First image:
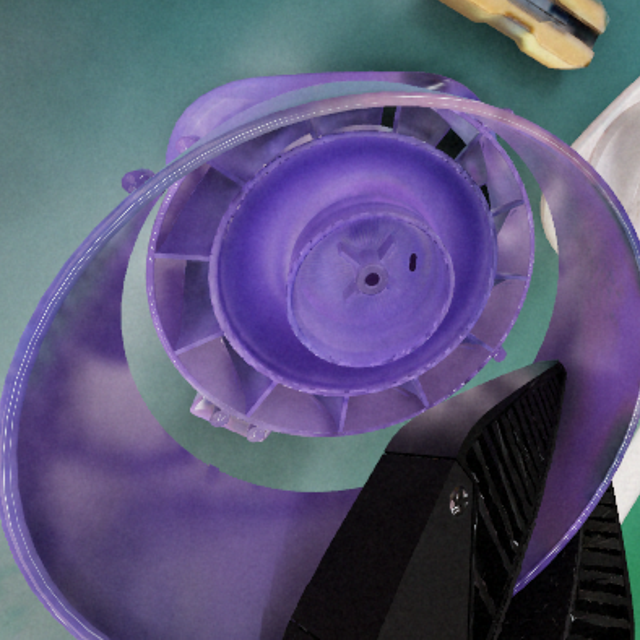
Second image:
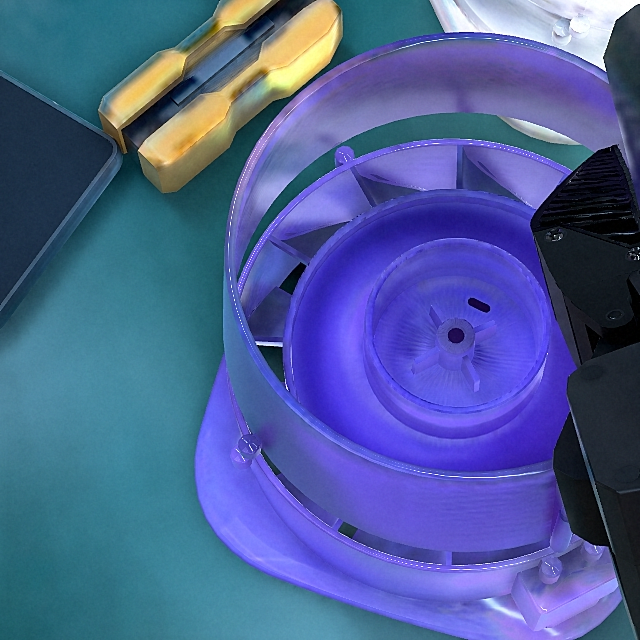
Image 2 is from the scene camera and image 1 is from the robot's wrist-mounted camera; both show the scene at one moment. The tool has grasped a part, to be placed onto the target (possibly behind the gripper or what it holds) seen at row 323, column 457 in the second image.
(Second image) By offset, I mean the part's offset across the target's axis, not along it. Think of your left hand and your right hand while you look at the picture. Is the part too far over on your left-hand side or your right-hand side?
It's too far over on the right-hand side.
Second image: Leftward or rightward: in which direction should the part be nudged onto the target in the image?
Leftward
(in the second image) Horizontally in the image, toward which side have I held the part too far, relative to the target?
The right.
